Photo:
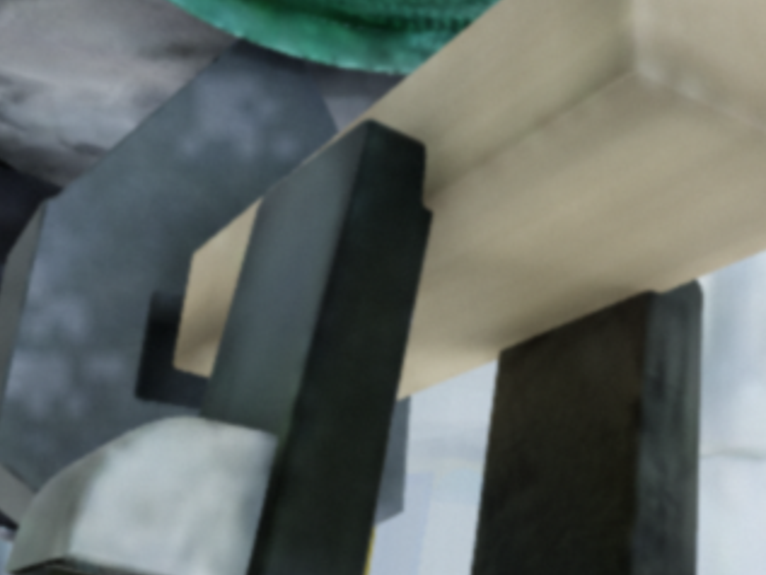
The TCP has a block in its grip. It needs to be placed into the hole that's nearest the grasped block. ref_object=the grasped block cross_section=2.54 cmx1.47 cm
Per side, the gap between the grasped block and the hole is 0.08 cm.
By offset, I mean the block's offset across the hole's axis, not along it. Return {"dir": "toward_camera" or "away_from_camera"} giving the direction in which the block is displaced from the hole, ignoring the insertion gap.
{"dir": "toward_camera"}
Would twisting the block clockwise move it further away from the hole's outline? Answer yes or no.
Yes
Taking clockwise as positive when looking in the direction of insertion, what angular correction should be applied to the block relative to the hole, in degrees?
-3.0°
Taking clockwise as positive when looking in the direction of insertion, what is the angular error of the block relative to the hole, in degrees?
3.0°
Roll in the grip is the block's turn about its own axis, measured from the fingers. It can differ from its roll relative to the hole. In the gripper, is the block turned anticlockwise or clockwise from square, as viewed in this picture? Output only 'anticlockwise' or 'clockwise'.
anticlockwise
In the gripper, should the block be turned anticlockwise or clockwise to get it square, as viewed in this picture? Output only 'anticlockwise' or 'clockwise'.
clockwise
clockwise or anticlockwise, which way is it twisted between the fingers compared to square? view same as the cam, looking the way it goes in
anticlockwise
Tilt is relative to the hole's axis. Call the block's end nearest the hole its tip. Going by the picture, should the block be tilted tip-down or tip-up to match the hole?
tip-up
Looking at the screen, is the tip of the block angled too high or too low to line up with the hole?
Too low
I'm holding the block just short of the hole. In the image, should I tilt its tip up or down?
Up
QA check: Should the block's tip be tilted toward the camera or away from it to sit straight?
The tip should be tilted 6.3° away from the camera.
